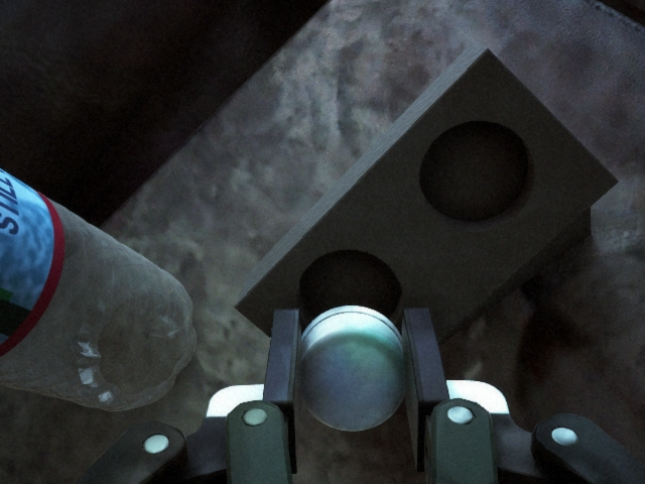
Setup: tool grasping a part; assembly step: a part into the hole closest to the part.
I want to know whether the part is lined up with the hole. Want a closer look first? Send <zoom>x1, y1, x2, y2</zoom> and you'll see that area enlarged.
<zoom>230, 160, 540, 470</zoom>
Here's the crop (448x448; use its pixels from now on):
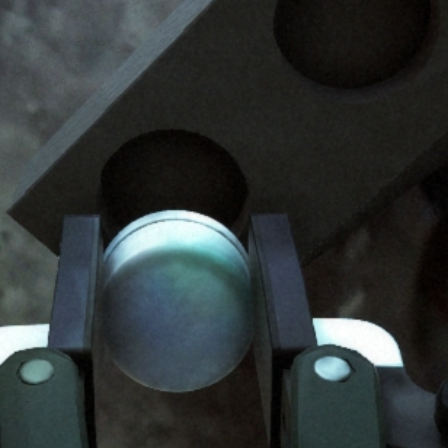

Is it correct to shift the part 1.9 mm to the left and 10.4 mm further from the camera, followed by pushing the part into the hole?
Not yet. That move goes the wrong way. Tilt the part's rear end 4° to the left and 7° further from the camera, pivoting on its leading end. Shift the part 1.9 mm to the left and 10.4 mm nearer to the camera. Then push it straight in.

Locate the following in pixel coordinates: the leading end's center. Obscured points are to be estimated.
(175, 285)

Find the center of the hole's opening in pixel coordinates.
(172, 201)

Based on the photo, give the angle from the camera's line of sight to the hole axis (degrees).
24

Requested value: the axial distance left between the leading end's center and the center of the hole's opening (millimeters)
14.1

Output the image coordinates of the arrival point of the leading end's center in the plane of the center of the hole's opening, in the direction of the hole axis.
(178, 250)

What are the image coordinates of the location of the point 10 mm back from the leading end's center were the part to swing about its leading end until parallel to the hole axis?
(173, 312)

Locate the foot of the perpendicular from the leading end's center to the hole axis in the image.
(169, 232)

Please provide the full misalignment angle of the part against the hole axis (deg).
8
